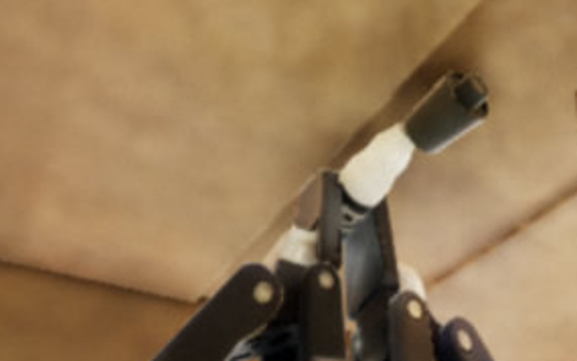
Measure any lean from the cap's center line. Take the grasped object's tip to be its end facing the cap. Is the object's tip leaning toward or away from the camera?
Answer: It's leaning away from the camera.
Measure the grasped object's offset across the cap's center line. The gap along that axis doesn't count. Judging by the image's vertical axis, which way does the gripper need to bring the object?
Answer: Down
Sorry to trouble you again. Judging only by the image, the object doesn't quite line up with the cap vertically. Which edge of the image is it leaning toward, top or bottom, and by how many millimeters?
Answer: Top, 3.4 mm
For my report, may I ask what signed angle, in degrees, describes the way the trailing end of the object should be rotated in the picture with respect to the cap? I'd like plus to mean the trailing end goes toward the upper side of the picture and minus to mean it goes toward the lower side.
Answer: +7°
